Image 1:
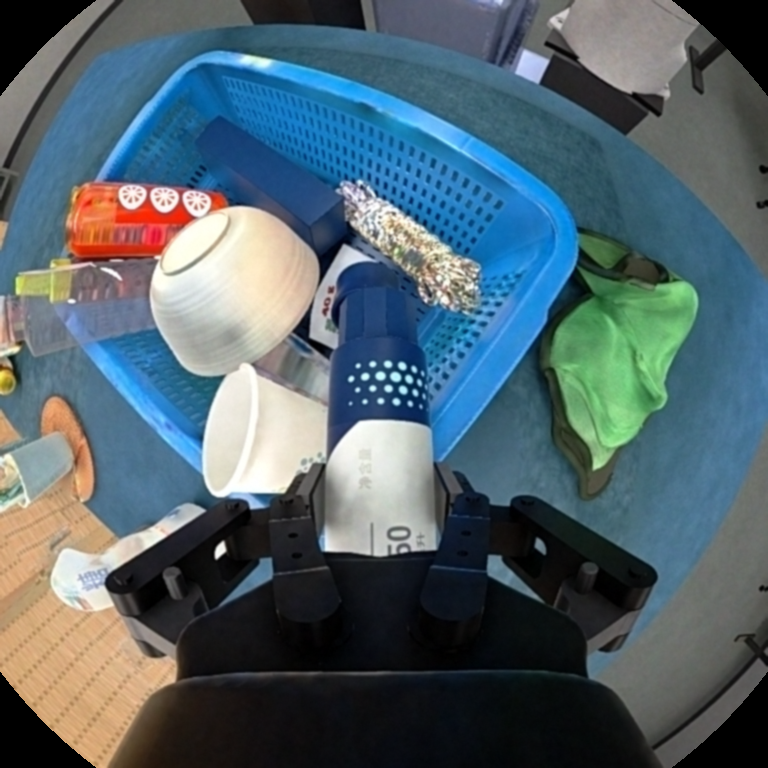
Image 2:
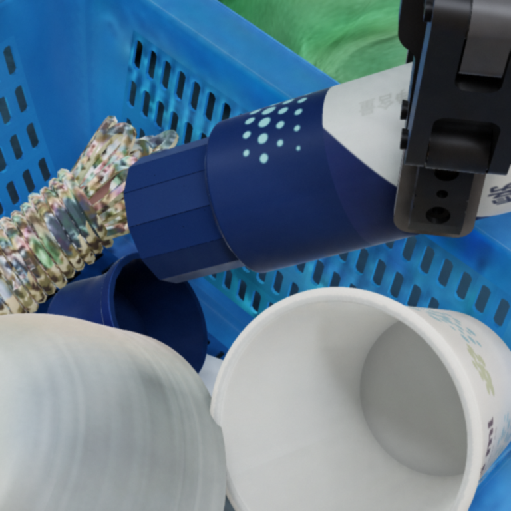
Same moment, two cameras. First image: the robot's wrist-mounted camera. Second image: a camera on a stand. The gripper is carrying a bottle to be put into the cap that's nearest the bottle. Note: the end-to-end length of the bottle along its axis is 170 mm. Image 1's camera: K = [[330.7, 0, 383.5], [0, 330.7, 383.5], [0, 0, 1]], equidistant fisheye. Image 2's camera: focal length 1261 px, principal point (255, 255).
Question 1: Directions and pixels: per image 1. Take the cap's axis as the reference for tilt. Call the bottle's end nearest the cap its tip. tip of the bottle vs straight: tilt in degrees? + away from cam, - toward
-13°
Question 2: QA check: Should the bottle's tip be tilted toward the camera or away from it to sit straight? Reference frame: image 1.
The tip should be tilted 13° away from the camera.
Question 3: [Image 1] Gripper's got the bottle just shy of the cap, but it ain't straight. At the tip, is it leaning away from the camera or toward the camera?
Toward
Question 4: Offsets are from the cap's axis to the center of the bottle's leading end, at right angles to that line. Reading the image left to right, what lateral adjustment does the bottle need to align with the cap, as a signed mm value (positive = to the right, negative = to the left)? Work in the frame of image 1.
-7 mm
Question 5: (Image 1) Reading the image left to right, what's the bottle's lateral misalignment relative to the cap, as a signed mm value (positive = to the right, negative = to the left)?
+7 mm
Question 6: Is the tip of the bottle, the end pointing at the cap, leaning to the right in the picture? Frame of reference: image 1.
No
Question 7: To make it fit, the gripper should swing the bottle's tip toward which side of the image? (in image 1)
Right
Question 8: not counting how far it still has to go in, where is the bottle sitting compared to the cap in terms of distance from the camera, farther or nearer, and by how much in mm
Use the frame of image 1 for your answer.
nearer, 30 mm
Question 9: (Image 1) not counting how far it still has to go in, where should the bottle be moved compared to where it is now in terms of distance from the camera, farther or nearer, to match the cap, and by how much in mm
farther, 30 mm
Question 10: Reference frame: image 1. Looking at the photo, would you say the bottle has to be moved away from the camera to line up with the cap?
Yes
